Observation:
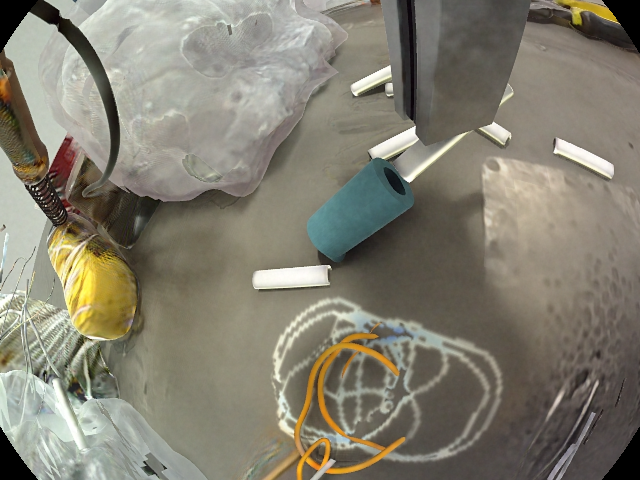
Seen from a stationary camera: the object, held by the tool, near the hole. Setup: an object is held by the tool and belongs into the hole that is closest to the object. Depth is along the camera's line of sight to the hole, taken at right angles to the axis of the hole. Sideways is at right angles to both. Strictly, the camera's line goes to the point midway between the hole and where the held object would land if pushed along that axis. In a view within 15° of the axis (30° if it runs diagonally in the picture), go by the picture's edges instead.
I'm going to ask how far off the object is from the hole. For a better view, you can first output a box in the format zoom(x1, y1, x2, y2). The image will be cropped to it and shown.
zoom(360, 130, 460, 230)
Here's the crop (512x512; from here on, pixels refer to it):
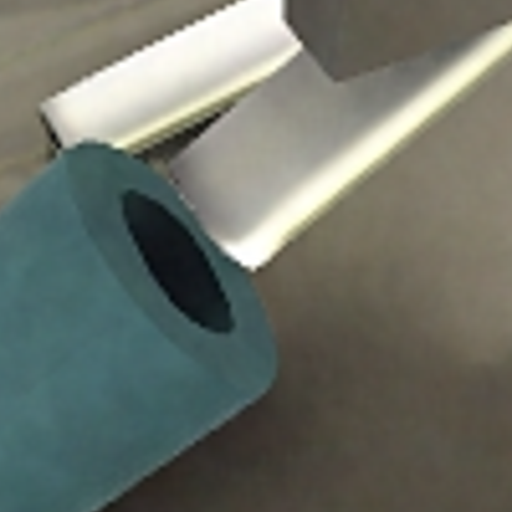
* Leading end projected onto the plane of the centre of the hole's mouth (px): (163, 255)
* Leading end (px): (207, 219)

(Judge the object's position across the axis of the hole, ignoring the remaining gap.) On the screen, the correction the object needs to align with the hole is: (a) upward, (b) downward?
(b) downward

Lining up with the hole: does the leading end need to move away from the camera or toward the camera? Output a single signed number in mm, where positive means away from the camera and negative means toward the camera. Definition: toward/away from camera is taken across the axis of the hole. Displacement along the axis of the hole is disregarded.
1

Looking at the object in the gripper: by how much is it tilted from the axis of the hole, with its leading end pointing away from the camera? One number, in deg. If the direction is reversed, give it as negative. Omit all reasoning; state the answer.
-8
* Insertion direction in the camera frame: [-0.58, 0.47, 0.67]
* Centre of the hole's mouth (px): (177, 260)
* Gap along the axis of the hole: 4 mm
